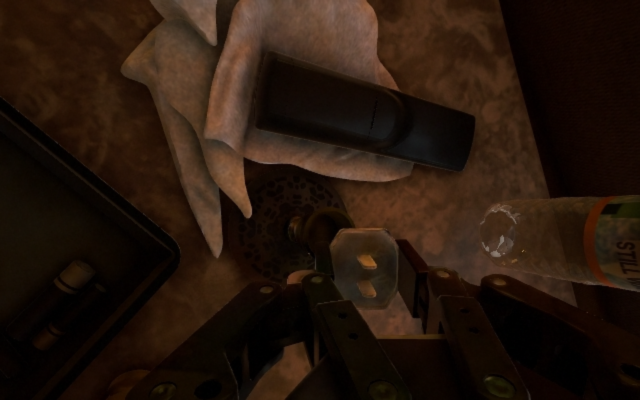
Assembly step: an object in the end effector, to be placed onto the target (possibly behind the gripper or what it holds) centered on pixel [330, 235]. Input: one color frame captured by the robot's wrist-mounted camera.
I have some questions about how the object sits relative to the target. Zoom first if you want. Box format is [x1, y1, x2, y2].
[270, 210, 440, 380]
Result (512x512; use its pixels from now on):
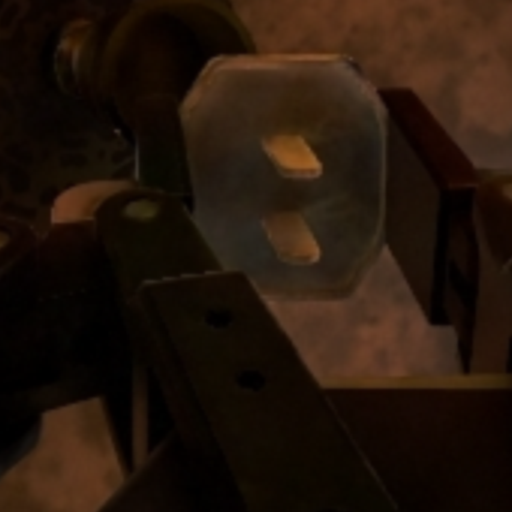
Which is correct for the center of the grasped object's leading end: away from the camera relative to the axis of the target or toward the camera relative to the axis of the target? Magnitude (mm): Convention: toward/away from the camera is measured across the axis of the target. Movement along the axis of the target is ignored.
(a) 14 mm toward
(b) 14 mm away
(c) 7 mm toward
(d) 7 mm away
b
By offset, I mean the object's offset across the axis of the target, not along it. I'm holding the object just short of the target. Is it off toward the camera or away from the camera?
It's off away from the camera.
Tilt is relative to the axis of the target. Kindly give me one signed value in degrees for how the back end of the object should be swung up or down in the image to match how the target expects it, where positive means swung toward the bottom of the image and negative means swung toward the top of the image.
-13°
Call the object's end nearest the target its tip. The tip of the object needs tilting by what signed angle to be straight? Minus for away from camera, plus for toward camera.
+13°
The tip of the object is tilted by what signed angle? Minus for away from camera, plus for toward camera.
-13°
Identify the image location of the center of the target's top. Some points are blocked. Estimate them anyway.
(182, 76)
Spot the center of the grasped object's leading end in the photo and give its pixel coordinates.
(279, 175)
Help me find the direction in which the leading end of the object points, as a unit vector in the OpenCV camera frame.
[-0.05, -0.11, 0.99]
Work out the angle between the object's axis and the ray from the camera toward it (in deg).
20 degrees
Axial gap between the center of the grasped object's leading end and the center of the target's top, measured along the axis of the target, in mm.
16 mm
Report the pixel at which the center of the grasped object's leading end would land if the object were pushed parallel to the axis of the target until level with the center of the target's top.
(239, 162)
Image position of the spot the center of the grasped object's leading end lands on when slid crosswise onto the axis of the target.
(216, 81)
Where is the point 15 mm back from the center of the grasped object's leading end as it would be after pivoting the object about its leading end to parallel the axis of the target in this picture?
(323, 190)
